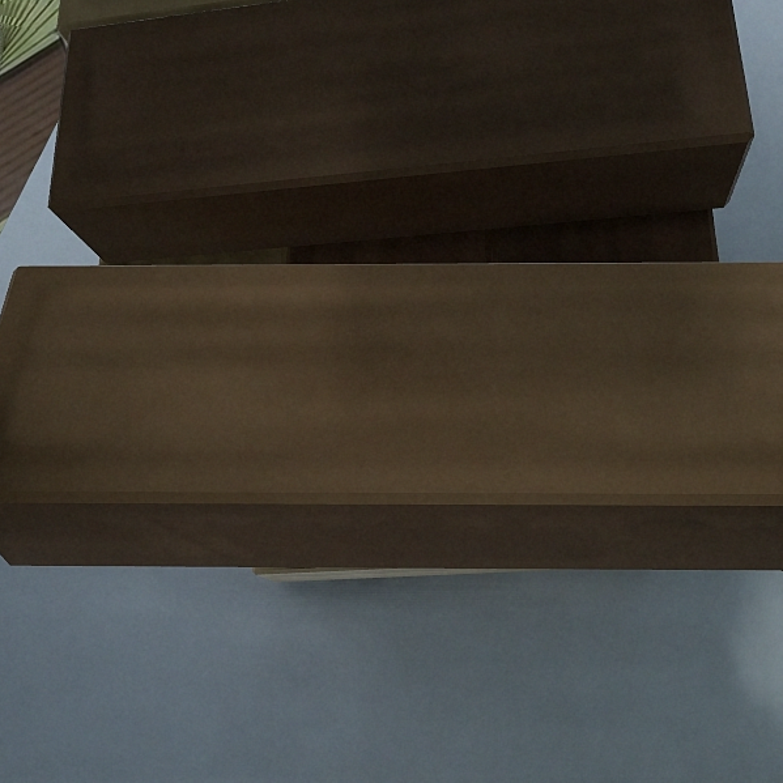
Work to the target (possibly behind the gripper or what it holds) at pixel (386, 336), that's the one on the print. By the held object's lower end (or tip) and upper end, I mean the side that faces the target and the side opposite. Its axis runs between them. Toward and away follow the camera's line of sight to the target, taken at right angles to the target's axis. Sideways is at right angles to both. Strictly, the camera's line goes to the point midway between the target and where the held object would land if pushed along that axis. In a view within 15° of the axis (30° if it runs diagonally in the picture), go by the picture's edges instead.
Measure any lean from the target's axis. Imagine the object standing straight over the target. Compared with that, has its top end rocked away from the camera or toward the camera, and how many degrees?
Away from the camera, 10.1 degrees.
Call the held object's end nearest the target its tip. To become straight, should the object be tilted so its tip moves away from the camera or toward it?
It should be tilted so its tip moves away from the camera.
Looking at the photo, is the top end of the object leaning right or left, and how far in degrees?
Right, 13.9°
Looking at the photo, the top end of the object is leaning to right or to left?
right
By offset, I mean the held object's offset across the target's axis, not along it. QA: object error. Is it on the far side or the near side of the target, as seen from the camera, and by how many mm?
Near side, 14.0 mm
